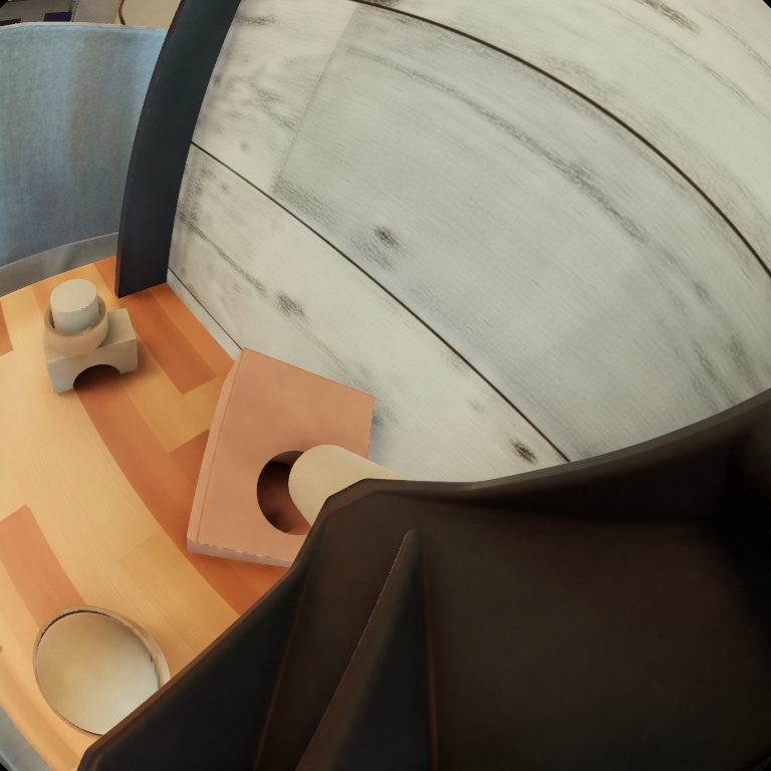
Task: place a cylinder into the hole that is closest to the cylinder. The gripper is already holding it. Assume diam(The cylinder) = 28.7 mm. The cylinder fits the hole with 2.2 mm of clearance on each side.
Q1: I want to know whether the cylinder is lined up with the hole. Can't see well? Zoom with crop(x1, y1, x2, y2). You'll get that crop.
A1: crop(200, 390, 420, 610)
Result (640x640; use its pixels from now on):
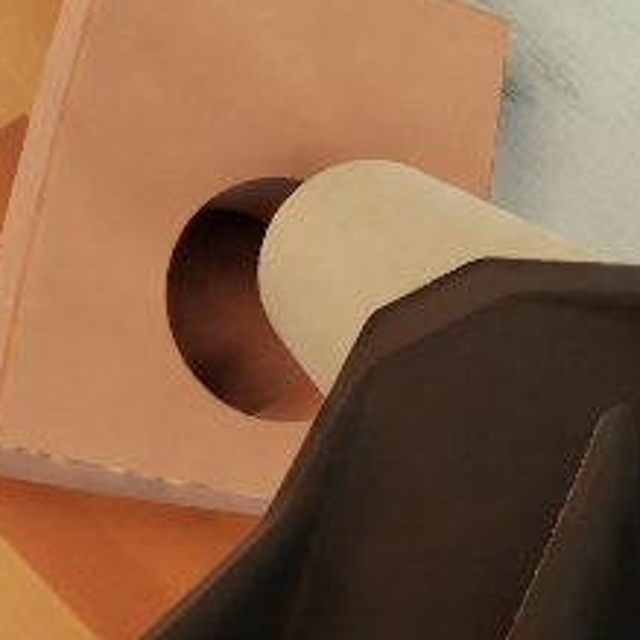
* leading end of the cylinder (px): (367, 268)
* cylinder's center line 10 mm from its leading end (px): (392, 289)
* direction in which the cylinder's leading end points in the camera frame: [-0.44, -0.01, 0.90]
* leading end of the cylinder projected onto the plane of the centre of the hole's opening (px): (337, 276)

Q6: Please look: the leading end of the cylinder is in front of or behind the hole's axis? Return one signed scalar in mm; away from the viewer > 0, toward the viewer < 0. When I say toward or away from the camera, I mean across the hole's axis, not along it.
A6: 8

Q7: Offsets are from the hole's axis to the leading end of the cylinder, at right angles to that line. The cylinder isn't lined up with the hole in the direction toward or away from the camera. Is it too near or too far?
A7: Too far

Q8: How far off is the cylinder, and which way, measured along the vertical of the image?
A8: 1 mm toward the top

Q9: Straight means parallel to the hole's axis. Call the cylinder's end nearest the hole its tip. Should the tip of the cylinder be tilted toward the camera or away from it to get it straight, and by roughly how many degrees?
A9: Toward the camera, 12°

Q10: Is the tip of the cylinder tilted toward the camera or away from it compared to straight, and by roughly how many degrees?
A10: Away from the camera, 12°
